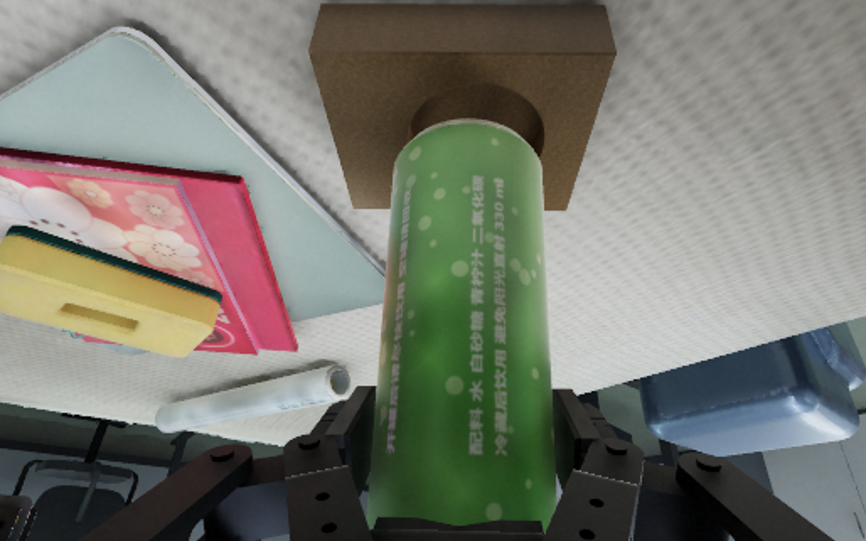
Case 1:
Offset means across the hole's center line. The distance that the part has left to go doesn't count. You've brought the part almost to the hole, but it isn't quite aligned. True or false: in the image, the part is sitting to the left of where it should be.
True
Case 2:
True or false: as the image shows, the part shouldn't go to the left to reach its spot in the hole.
True
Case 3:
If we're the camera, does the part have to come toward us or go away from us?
away from us
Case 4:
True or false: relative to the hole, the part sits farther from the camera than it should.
False
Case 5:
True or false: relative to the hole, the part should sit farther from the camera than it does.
True
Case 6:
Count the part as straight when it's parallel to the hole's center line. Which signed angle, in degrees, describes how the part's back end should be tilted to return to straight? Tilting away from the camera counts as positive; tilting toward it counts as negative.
-9°
